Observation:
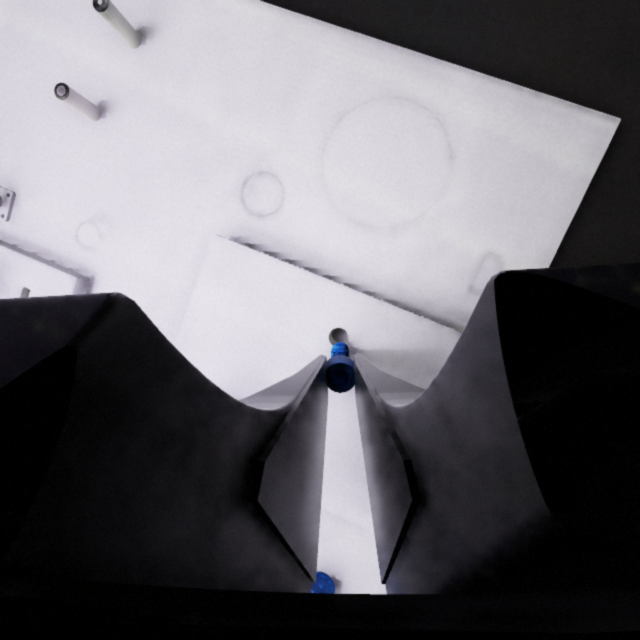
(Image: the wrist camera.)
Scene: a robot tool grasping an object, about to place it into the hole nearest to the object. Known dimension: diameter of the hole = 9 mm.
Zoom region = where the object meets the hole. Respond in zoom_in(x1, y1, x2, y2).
zoom_in(270, 290, 370, 390)
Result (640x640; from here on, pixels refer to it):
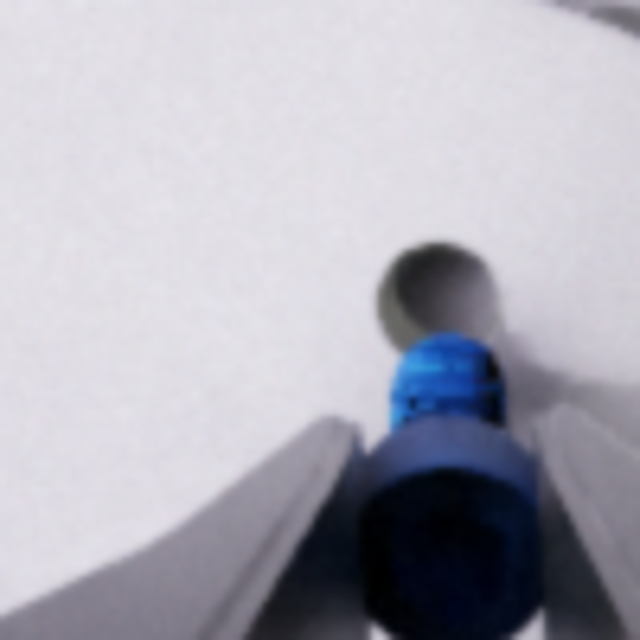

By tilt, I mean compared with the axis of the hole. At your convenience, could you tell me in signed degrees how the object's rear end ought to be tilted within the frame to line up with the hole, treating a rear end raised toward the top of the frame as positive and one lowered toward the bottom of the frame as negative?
+11.6°

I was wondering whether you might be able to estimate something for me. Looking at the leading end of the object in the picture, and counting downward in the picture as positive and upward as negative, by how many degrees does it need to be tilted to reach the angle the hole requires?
+11.6°

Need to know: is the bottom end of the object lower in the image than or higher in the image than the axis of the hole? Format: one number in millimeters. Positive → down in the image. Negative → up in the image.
5.5

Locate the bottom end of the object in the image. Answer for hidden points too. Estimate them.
(448, 383)

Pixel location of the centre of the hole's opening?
(439, 305)

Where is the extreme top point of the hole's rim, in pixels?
(439, 243)

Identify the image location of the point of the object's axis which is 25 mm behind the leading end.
(447, 538)

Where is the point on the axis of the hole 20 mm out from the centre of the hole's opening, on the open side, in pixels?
(419, 350)

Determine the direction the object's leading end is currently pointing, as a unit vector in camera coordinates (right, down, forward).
[0.06, -0.29, 0.96]

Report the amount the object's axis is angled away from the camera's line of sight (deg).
22.1°

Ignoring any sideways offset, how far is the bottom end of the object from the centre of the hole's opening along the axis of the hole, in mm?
Hard to tell from nearly end-on: roughly 0 to 14 mm. A look from the side would help.

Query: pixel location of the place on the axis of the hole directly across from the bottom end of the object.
(437, 308)

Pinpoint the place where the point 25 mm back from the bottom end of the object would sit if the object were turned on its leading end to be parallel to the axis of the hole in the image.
(423, 459)

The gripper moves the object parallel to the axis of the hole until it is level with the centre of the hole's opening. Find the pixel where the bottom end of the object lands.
(449, 379)

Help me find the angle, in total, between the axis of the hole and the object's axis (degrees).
12.0°
